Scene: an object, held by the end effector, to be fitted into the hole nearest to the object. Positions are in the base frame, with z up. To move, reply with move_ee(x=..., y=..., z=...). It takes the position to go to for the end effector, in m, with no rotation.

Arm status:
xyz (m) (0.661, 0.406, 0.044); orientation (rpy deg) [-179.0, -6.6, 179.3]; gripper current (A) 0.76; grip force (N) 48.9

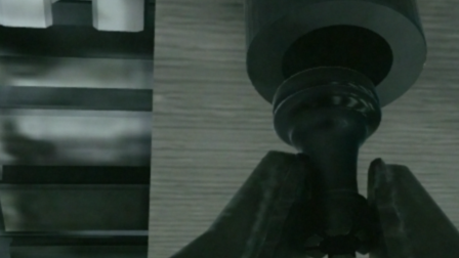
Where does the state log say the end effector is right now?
(0.661, 0.406, 0.044)
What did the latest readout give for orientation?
[-179.0, -6.6, 179.3]
